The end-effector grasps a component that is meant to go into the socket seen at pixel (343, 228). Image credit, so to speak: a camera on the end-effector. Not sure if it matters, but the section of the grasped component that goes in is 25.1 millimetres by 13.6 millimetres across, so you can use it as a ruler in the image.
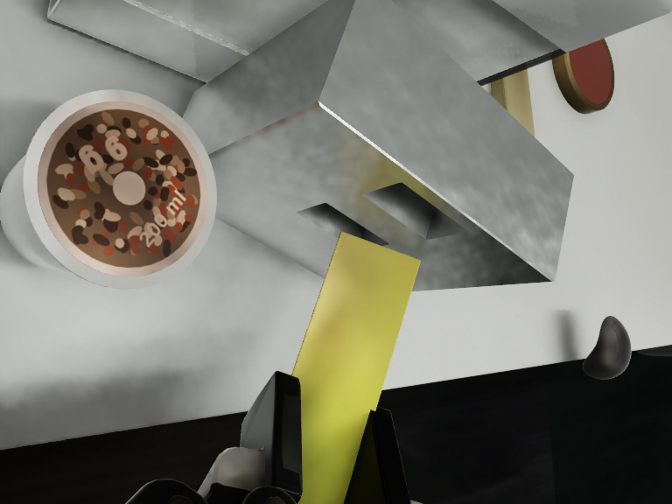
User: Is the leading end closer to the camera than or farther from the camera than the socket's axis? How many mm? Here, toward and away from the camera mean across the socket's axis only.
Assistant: Closer, 5 mm

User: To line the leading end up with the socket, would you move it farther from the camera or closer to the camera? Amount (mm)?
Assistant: Farther, 5 mm

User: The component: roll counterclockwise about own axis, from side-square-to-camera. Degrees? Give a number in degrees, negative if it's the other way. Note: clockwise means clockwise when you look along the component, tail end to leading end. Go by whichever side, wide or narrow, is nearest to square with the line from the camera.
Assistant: -7

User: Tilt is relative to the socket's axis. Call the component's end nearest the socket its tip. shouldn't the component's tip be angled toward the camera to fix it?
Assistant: no

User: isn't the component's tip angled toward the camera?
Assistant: yes

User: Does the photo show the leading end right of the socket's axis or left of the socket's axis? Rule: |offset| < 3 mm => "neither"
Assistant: Right

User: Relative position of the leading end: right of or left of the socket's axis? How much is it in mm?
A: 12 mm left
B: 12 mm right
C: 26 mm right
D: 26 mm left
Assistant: B

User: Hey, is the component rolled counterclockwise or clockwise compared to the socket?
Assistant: Counterclockwise

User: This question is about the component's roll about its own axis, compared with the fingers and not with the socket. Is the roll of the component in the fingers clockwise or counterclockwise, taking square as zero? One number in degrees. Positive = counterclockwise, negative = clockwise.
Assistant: 15
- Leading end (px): (378,248)
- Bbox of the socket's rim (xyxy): [294, 202, 391, 250]
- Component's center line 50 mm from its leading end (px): (324,414)
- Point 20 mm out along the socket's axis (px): (323,288)
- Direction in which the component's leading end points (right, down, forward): [0.32, -0.91, 0.26]
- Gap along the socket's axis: 5 mm
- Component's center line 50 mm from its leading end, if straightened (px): (329,414)
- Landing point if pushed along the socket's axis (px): (382,234)
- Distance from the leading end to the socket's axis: 13 mm
